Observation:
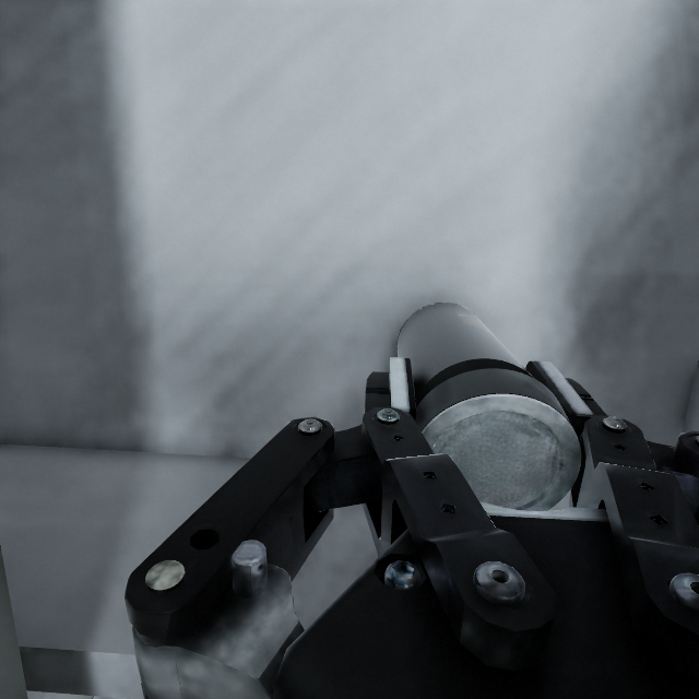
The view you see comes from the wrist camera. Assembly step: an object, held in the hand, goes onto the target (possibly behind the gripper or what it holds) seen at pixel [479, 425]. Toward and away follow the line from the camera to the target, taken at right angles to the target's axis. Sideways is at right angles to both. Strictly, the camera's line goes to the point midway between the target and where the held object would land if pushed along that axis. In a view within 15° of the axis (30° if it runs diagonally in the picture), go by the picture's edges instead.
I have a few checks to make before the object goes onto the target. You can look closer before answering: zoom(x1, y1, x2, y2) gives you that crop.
zoom(330, 300, 640, 610)
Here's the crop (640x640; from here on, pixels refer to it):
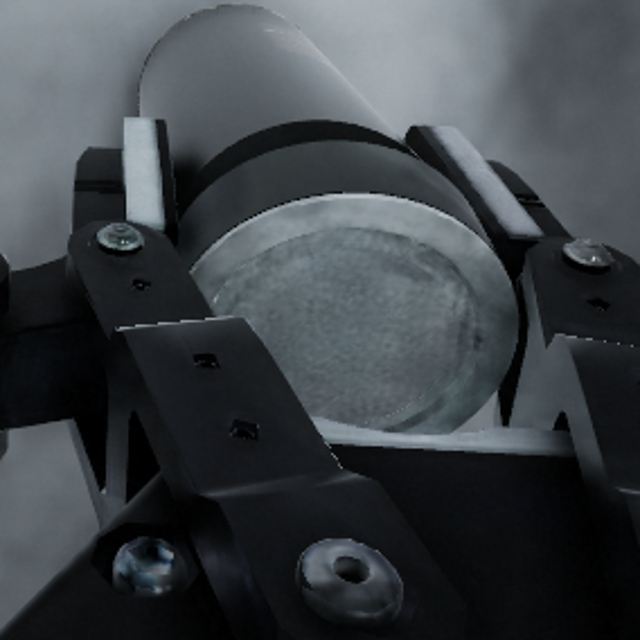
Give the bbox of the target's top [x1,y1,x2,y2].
[163, 119, 458, 388]
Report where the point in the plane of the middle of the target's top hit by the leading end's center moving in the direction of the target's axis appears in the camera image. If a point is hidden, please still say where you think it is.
(305, 245)
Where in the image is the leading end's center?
(321, 278)
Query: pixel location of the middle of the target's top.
(309, 258)
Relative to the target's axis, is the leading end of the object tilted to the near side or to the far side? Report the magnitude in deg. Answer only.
Near side, 10°
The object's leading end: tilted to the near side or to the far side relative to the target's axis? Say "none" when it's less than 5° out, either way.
Near side
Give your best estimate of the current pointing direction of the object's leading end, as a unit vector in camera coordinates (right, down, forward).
[0.07, -0.44, 0.89]
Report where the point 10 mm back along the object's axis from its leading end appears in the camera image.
(334, 327)
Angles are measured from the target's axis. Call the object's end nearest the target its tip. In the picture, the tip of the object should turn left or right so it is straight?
left
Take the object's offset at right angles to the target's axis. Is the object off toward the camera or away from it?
toward
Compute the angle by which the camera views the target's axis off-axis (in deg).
26°
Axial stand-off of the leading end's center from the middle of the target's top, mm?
10.8 mm
